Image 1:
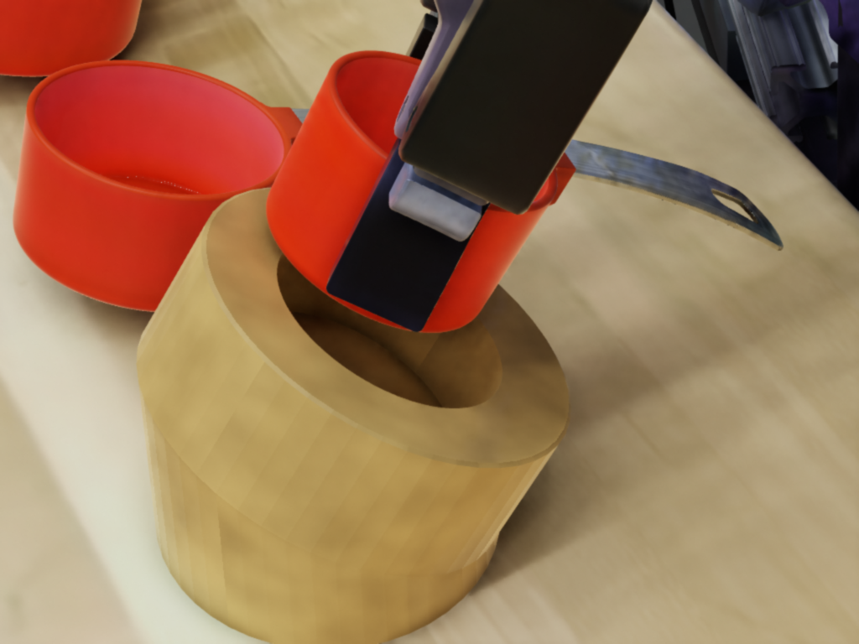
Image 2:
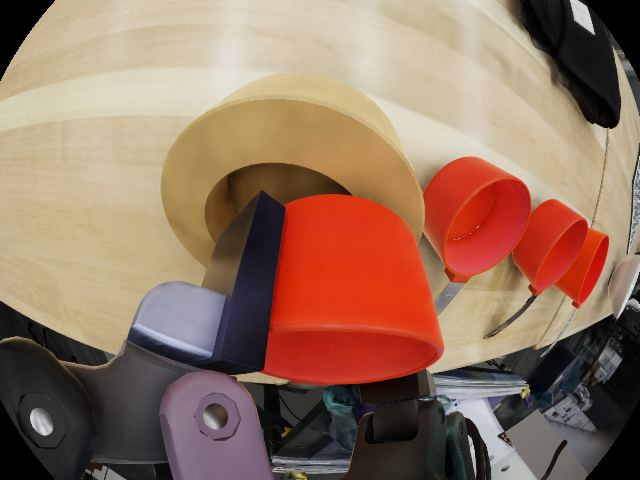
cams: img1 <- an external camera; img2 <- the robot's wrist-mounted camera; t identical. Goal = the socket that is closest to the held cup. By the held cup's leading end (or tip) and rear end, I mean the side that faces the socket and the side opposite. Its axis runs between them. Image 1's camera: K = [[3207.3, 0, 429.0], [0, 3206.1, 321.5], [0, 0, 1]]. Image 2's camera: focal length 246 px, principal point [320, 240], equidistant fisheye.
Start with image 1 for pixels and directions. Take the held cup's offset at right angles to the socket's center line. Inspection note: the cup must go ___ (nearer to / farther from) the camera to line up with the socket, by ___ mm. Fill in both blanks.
Nearer to, 13 mm
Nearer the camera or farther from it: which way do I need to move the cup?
Nearer the camera.
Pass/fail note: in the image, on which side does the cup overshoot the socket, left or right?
Left
